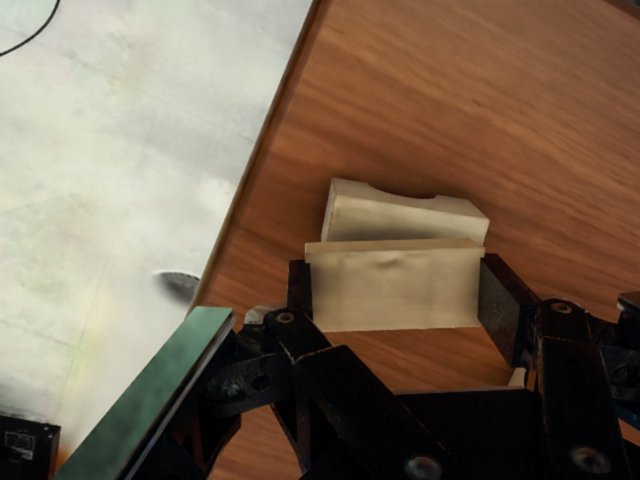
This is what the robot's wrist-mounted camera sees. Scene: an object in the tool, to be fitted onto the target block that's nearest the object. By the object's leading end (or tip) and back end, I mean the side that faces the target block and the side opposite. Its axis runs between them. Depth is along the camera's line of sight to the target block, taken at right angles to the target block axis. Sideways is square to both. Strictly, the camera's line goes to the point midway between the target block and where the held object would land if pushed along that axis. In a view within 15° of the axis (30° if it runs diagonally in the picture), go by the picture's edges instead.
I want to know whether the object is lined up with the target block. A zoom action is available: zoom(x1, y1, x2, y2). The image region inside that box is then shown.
zoom(270, 100, 600, 430)
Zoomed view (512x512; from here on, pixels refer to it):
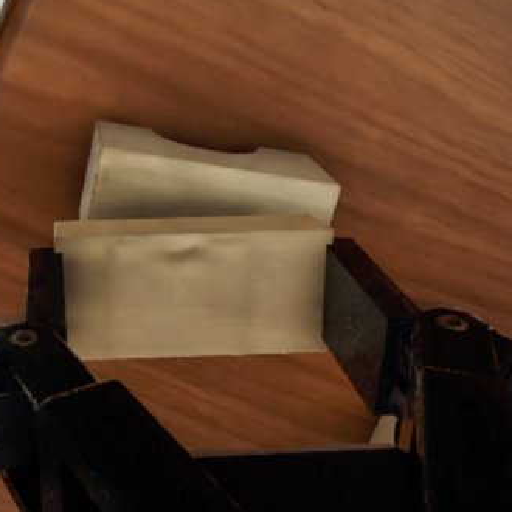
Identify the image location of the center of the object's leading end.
(182, 275)
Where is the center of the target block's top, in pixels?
(210, 219)
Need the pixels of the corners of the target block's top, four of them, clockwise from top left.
(99, 145), (344, 184), (312, 288), (79, 253)
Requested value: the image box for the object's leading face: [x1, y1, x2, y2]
[54, 212, 310, 336]
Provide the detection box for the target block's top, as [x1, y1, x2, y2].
[79, 145, 344, 288]
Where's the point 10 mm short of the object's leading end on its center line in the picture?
(190, 288)
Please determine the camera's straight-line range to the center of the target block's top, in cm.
19.1 cm
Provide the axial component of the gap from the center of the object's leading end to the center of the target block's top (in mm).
14.5
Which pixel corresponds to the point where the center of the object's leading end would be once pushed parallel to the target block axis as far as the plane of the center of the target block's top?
(174, 251)
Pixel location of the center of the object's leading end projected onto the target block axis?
(221, 241)
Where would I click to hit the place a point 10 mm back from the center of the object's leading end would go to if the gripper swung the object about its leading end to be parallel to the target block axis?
(189, 294)
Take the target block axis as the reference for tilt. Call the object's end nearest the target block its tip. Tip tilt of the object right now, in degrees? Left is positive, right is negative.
+4°
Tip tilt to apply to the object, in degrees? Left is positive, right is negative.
-4°
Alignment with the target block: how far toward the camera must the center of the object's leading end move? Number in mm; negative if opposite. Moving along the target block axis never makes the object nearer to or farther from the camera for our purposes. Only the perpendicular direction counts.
+4.3
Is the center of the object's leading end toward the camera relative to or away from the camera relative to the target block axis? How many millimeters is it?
4.3 mm away
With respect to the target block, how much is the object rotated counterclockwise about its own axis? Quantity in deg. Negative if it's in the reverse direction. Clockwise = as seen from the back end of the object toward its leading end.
+11
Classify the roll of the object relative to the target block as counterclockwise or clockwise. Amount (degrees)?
11 degrees counterclockwise
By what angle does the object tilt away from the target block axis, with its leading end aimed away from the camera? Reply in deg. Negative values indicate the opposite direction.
+8
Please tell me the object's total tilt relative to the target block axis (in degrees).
9
